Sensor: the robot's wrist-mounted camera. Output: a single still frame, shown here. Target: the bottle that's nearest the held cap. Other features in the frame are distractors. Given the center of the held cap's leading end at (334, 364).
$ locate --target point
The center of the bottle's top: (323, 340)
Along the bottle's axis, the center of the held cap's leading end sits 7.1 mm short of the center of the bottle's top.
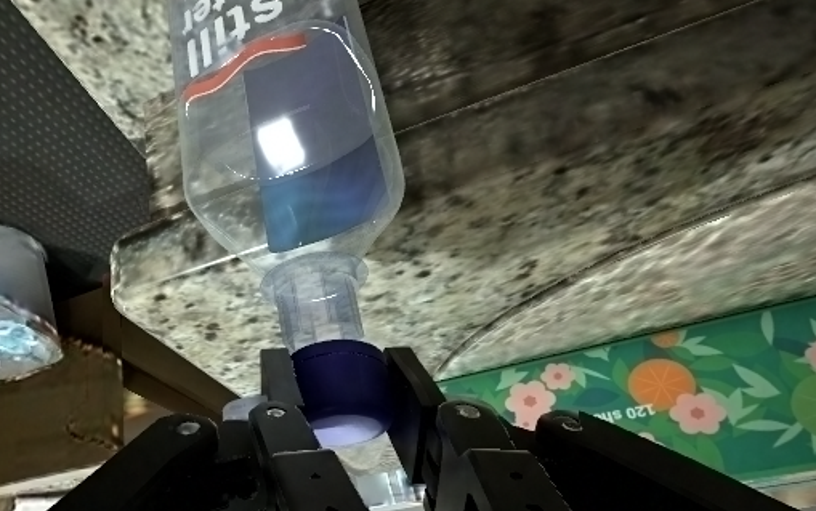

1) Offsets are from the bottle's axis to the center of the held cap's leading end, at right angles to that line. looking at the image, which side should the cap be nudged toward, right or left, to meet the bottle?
left

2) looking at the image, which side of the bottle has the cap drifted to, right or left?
right

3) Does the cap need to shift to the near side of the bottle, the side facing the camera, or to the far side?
near

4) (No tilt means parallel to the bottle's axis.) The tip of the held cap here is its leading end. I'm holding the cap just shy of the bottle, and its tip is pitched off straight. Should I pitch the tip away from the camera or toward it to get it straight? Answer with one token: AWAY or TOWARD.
TOWARD

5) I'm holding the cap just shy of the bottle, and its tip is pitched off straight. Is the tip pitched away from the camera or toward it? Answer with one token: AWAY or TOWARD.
AWAY

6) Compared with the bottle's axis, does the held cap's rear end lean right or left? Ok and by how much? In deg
4° left

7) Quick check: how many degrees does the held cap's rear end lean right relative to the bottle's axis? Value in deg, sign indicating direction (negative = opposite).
-4
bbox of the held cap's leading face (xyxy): [283, 338, 386, 387]
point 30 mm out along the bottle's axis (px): (342, 440)
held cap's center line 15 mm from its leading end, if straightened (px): (343, 414)
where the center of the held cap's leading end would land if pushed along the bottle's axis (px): (330, 342)
